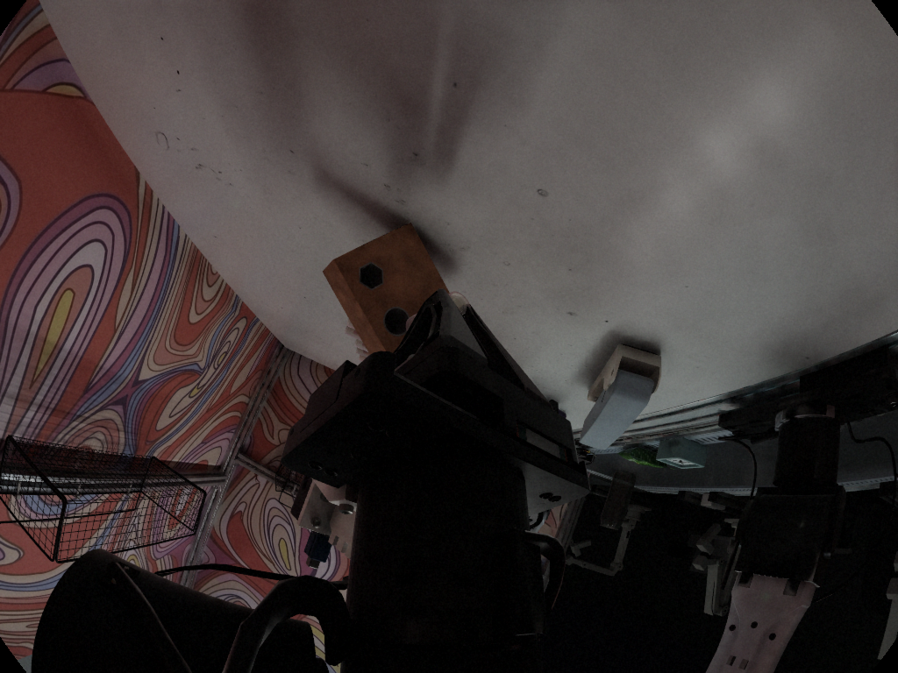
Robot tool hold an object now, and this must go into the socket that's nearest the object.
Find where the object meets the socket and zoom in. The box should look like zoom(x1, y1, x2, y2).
zoom(360, 250, 510, 400)
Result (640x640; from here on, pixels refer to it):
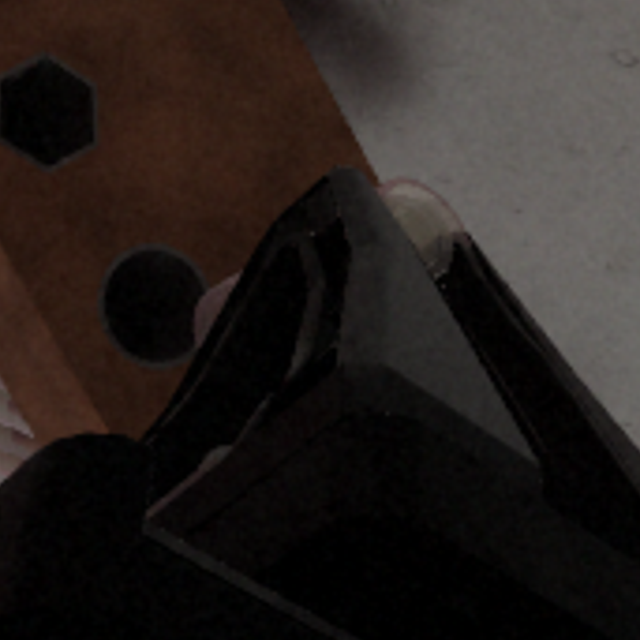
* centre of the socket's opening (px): [156, 305]
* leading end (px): [240, 338]
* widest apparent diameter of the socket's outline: 113 px
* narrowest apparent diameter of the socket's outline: 101 px
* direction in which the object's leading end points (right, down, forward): [-0.65, 0.31, 0.70]
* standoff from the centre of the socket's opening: 31 mm
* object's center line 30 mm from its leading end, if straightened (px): [360, 307]
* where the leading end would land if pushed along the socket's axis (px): [144, 363]
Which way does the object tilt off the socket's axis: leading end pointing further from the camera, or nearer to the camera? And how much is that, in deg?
nearer, 13°
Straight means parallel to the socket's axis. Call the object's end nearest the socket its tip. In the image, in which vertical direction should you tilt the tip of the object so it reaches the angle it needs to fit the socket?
Up
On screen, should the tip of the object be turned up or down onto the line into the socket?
up
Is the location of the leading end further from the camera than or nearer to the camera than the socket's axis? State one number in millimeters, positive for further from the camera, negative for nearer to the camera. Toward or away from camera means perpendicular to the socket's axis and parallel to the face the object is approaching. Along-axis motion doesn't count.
-5
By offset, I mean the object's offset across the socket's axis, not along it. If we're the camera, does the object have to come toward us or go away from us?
away from us
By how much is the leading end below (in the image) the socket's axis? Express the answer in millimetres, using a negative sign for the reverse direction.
8
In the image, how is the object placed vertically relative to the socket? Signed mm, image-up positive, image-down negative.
-8 mm
